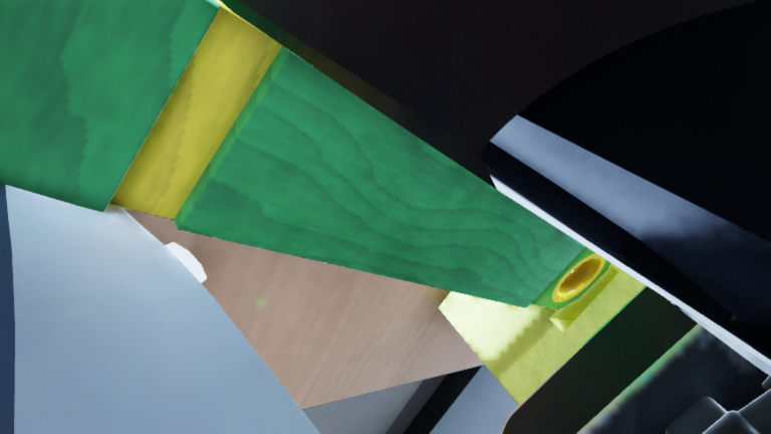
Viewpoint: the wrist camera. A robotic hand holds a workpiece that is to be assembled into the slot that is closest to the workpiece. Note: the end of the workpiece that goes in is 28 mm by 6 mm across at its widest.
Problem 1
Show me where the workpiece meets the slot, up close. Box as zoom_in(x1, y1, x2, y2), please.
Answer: zoom_in(360, 60, 710, 410)
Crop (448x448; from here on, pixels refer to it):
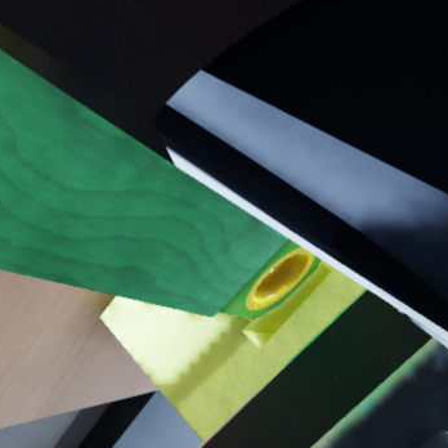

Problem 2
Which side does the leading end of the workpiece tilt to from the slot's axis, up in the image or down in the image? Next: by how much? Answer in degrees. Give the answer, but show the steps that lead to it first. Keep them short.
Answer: Leading end at [290, 278]
50 mm back along its center line: [209, 244]
If it were straight, that would be at [202, 261]
The difference has a component of 17.6 px up in the image
At about 4.75 px/mm, that's 17.6 / 4.75 = 3.7 mm
Its tail end leans asin(3.7 / 50) = 4° that way, so its leading end points down in the image
Answer: Down, 4 degrees

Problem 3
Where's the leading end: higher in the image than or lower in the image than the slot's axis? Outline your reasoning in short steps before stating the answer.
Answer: Leading end at [290, 278], slot at [285, 302]
Gap along the axis ≈ 3.4 mm
Pushed straight in, it lands at [295, 279]
Its miss has a component of 23.8 px up in the image
Scale that way ≈ 3.67 px/mm
Offset = 23.8 / 3.67 = 6.5 mm
Answer: Higher

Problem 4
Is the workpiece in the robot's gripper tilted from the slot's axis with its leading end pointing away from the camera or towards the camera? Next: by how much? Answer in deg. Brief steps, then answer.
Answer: Leading end at [290, 278]
50 mm back along its center line: [209, 244]
If it were straight, that would be at [202, 261]
The difference has a component of 4.7 px towards the camera
At about 4.39 px/mm, that's 4.7 / 4.39 = 1.1 mm
Its tail end leans asin(1.1 / 50) = 1° that way, so its leading end points away from the camera
Answer: Away, 1 degree

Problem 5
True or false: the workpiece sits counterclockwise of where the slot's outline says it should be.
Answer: False.

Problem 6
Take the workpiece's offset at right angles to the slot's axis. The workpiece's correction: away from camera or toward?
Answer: Away from the camera.

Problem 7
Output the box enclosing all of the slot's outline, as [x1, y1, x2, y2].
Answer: [242, 254, 331, 349]

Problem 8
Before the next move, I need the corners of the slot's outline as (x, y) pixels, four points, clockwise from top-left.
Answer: [310, 254], [331, 271], [260, 349], [242, 331]

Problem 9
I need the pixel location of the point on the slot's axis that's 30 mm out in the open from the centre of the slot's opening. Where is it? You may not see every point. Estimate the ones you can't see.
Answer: [237, 296]

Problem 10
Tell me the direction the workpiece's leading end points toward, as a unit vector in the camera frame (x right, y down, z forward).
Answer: [0.64, 0.23, 0.73]

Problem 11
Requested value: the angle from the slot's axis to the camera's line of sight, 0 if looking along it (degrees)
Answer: 21 degrees

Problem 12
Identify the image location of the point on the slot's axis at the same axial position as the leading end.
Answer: [280, 301]

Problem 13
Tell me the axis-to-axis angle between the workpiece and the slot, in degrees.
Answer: 4 degrees
